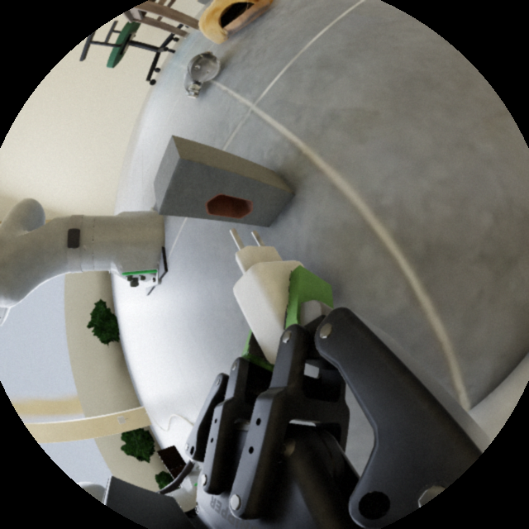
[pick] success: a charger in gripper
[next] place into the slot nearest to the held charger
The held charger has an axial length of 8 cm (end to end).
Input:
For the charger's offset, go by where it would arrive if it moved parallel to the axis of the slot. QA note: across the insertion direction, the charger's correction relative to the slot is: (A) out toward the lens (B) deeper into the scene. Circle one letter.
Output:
A
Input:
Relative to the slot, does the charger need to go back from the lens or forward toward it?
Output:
Forward toward the lens, 14 mm.
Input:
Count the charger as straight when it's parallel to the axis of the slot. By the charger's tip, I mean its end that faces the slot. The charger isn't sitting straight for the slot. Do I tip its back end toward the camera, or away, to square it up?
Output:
Toward
